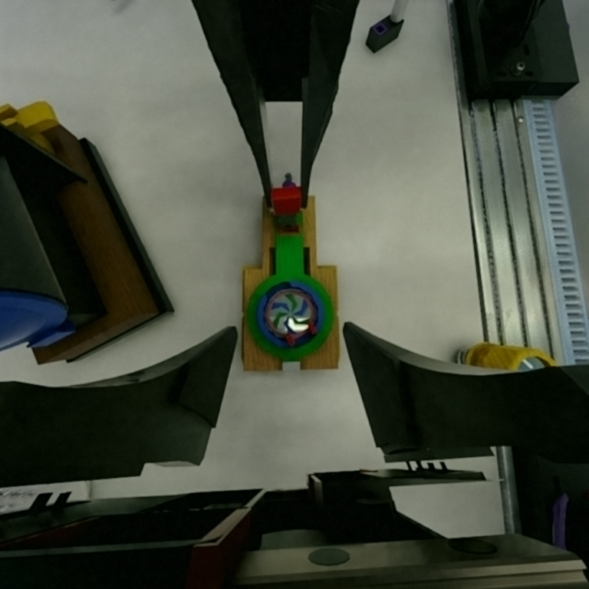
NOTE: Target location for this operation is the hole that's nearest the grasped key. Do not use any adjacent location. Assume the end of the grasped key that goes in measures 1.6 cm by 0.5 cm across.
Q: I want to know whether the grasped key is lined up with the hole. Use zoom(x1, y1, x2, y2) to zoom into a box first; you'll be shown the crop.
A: zoom(240, 170, 340, 270)
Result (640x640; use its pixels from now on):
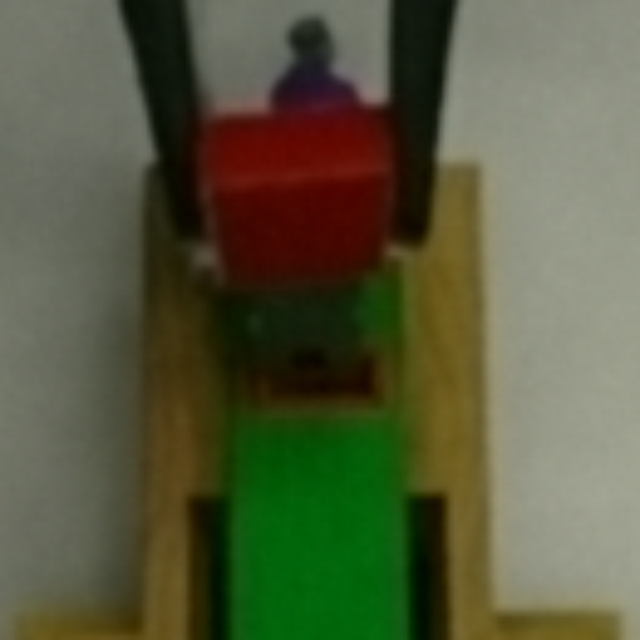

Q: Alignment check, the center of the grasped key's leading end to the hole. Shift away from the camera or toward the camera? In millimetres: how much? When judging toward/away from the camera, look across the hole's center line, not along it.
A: 0 mm

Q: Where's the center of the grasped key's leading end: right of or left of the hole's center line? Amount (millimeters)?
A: Left, 1 mm

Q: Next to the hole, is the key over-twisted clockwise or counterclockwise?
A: counterclockwise

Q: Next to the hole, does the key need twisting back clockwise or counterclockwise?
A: clockwise

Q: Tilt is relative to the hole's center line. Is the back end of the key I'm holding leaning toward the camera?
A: No.

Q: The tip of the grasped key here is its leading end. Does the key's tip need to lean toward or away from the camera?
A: It needs to lean away from the camera.

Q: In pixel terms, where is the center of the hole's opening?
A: x=315, y=377

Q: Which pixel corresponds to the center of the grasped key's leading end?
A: x=310, y=370

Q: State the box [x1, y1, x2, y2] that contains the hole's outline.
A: [260, 357, 371, 397]

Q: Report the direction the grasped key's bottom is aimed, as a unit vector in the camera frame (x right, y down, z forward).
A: [0.00, 0.15, 0.99]

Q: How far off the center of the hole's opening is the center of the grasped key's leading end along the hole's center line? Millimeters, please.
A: 2 mm

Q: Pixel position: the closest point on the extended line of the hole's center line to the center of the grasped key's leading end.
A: x=315, y=371

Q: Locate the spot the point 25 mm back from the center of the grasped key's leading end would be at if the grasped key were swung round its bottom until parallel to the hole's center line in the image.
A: x=307, y=286

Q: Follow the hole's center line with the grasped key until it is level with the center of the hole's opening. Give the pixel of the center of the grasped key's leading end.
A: x=310, y=377
